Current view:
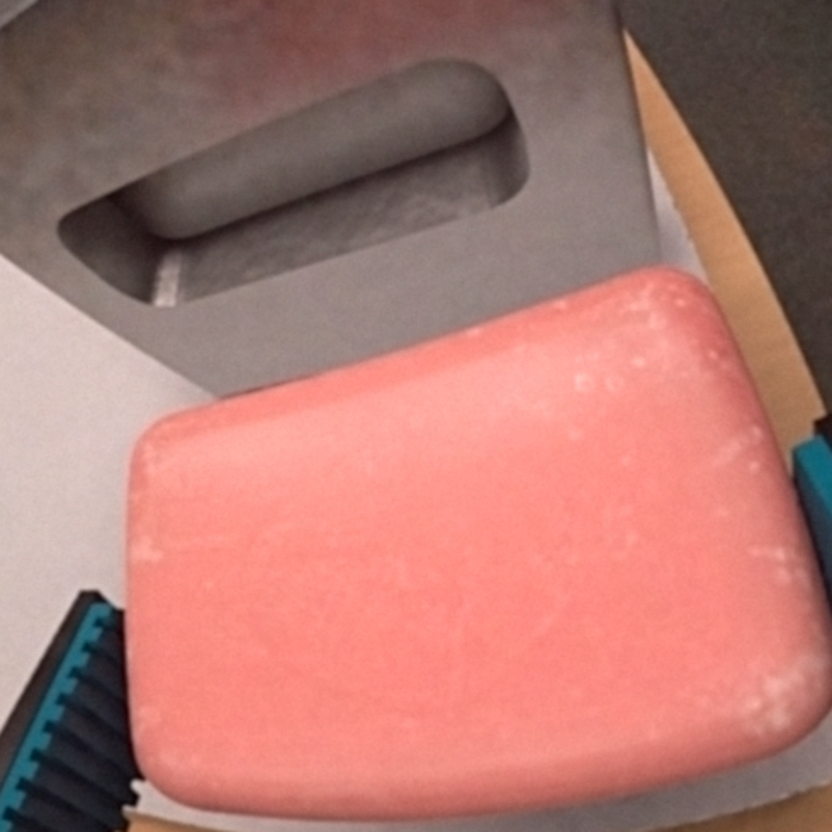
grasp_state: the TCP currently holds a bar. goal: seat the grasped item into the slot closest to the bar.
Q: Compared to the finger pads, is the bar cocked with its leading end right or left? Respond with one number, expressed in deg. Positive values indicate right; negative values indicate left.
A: 0
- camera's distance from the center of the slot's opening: 10.4 cm

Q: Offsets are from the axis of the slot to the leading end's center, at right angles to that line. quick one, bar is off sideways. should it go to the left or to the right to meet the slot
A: to the left

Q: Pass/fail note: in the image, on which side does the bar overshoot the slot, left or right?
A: Right
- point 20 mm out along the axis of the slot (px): (265,317)
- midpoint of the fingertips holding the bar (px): (430,603)

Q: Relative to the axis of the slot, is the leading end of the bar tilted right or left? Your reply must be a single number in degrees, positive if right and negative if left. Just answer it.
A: -4

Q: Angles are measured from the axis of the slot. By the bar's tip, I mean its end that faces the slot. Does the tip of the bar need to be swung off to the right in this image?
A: Yes.

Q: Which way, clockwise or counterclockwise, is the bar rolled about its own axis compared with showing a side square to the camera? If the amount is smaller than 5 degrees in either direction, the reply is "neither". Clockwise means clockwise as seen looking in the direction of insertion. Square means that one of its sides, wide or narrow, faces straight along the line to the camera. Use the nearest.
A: counterclockwise
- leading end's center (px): (405,376)

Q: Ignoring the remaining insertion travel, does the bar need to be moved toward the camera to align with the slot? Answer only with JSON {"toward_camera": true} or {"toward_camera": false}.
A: {"toward_camera": false}

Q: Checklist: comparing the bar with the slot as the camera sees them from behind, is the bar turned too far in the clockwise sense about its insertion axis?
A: Yes
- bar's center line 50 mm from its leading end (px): (468,769)
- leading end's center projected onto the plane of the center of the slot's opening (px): (392,198)
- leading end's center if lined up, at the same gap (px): (261,385)
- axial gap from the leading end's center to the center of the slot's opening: 30.7 mm
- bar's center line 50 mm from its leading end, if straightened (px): (434,772)
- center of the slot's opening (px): (272,209)

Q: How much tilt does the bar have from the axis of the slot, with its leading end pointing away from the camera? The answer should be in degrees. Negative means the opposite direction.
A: 1

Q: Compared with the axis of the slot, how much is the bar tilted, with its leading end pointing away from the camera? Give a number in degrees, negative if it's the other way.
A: 1
